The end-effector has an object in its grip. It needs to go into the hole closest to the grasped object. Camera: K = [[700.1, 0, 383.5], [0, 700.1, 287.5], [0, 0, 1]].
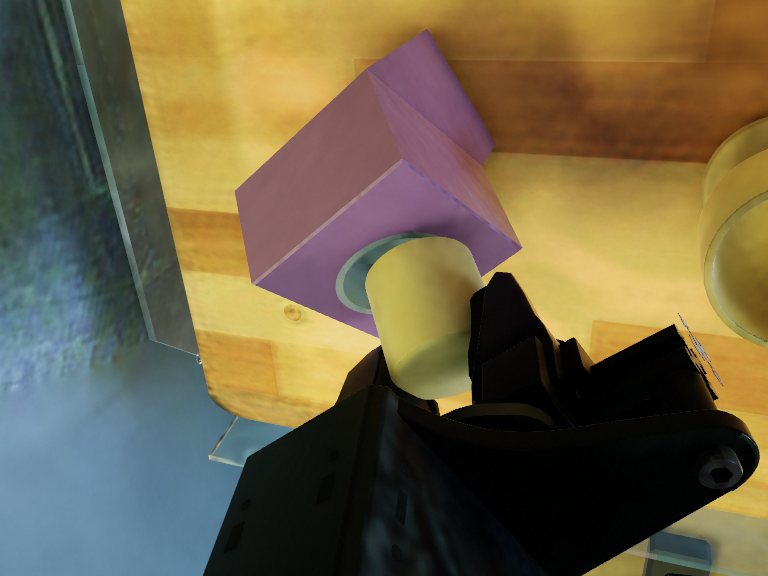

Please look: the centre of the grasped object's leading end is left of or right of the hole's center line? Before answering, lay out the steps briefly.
Leading end at (419, 275), hole at (397, 276)
Gap along the axis ≈ 5.0 mm
Pushed straight in, it lands at (414, 260)
Its miss has a component of 21.0 px right
Scale that way ≈ 3.79 px/mm
Offset = 21.0 / 3.79 = 5.5 mm
Answer: right
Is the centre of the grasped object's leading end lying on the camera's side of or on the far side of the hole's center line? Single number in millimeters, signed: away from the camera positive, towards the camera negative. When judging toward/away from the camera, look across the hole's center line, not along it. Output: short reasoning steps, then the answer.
Leading end at (419, 275), hole at (397, 276)
Gap along the axis ≈ 5.0 mm
Pushed straight in, it lands at (414, 260)
Its miss has a component of 9.2 px towards the camera
Scale that way ≈ 2.25 px/mm
Offset = 9.2 / 2.25 = 4.1 mm
Answer: -4.1
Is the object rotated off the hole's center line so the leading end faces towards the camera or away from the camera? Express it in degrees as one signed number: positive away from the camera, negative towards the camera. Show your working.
If it were straight, the object would be seen about 54° from end-on
It's seen about 53° from end-on
Its rear end leans 54 - 53 = 1° towards the camera, so its leading end points away from the camera
Answer: 1
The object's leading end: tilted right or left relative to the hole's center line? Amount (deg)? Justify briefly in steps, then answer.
Leading end at (419, 275)
20 mm back along its center line: (441, 337)
If it were straight, that would be at (442, 338)
The difference has a component of 1.4 px left
At about 4.16 px/mm, that's 1.4 / 4.16 = 0.3 mm
Its rear end leans asin(0.3 / 20) = 1° that way, so its leading end points right
Answer: right, 1 deg
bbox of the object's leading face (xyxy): [365, 236, 472, 309]
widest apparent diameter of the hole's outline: 111 px
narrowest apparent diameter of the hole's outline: 66 px
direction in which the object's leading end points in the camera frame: [-0.23, -0.77, 0.60]
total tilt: 2 deg
